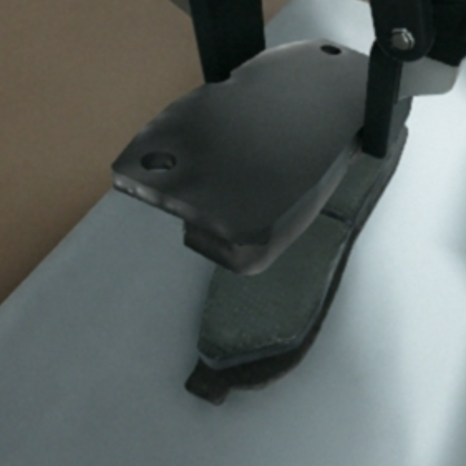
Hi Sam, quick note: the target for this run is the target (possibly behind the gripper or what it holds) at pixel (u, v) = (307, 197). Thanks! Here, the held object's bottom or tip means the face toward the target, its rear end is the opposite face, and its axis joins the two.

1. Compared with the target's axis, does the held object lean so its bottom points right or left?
left

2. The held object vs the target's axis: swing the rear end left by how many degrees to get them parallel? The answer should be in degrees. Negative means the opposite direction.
7

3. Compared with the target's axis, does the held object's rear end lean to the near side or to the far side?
far side

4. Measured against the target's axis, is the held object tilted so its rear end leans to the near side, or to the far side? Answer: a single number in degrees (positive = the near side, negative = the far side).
-16

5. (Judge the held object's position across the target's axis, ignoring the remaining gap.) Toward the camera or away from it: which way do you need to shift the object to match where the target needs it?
Away

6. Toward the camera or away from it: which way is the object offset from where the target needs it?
Toward

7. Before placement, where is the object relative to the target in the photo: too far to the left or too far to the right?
It's too far to the right.

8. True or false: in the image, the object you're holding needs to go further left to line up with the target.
True
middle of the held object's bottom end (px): (310, 157)
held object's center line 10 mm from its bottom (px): (316, 125)
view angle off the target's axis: 34 deg
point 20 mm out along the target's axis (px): (308, 156)
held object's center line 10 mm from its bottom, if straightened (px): (311, 132)
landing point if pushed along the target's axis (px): (309, 210)
